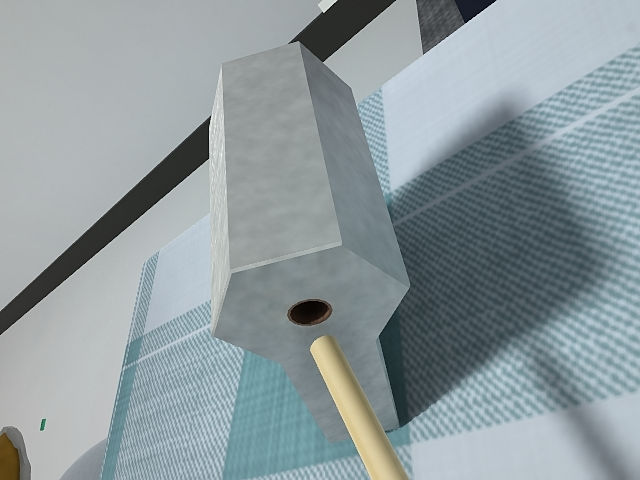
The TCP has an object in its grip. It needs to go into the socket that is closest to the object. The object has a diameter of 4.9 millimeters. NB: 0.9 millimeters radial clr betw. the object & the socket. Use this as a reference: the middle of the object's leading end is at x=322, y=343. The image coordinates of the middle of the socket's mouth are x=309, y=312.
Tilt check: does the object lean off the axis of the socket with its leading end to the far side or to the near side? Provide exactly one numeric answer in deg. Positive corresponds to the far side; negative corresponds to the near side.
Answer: 2.5
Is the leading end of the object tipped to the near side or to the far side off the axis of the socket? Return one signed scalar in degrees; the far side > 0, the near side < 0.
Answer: 2.5
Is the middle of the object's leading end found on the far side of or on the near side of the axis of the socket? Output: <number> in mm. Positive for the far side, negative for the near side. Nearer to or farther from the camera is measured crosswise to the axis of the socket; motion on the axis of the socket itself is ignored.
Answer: 5.4
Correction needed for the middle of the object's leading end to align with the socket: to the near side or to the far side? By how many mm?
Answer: Near side, 5.4 mm
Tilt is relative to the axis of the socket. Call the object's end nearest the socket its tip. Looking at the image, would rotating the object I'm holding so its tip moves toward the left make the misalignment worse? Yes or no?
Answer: Yes
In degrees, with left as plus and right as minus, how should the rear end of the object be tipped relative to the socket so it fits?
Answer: +14.8°
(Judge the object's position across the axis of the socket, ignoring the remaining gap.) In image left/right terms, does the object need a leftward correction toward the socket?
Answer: Yes
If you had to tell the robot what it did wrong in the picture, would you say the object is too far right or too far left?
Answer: I'd say it's too far right.
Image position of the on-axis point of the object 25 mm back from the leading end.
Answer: x=387, y=473
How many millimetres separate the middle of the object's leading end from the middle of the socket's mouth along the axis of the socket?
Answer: 3.0 mm
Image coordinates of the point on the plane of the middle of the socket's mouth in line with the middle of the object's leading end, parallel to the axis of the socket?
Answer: x=319, y=328
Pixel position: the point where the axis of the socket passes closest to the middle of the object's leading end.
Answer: x=312, y=327
